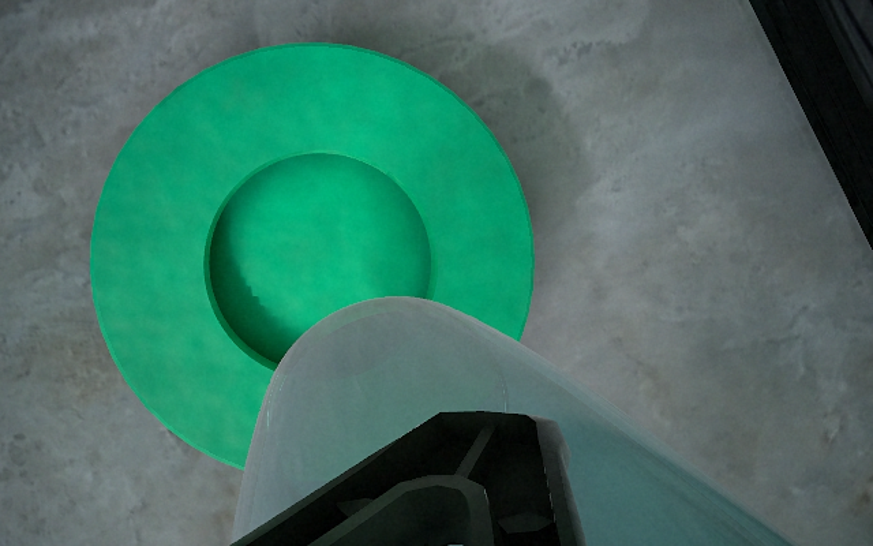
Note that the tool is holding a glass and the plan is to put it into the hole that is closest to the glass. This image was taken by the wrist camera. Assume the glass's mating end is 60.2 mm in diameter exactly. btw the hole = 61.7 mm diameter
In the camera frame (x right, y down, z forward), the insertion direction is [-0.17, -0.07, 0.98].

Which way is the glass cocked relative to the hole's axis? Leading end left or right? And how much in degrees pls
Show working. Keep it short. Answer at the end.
Leading end at (387, 409)
10 mm back along its center line: (396, 430)
If it were straight, that would be at (392, 420)
The difference has a component of 4.3 px right
At about 4.57 px/mm, that's 4.3 / 4.57 = 0.9 mm
Its rear end leans asin(0.9 / 10) = 5° that way, so its leading end points left
Answer: left, 5°
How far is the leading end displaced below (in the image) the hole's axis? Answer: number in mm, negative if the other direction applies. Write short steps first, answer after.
Leading end at (387, 409), hole at (323, 266)
Gap along the axis ≈ 31.2 mm
Pushed straight in, it lands at (375, 381)
Its miss has a component of 116.1 px down in the image
Scale that way ≈ 3.69 px/mm
Offset = 116.1 / 3.69 = 31.5 mm
Answer: 31.5
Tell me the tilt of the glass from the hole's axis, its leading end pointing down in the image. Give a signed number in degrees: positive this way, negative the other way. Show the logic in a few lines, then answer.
Leading end at (387, 409)
10 mm back along its center line: (396, 430)
If it were straight, that would be at (392, 420)
The difference has a component of 10.4 px down in the image
At about 4.51 px/mm, that's 10.4 / 4.51 = 2.3 mm
Its rear end leans asin(2.3 / 10) = 13° that way, so its leading end points up in the image
Answer: -13
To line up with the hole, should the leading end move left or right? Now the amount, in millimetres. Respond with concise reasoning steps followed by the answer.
Leading end at (387, 409), hole at (323, 266)
Gap along the axis ≈ 31.2 mm
Pushed straight in, it lands at (375, 381)
Its miss has a component of 50.4 px right
Scale that way ≈ 3.73 px/mm
Offset = 50.4 / 3.73 = 13.5 mm
Answer: left, 13.5 mm
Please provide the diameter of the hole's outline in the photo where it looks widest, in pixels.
234 px
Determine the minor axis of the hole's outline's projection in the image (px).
230 px
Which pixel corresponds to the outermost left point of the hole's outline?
(203, 267)
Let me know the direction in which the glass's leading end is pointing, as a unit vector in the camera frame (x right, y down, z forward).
[-0.26, -0.29, 0.92]
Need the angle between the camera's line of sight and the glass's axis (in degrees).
30°
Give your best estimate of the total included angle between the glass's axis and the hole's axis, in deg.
14°
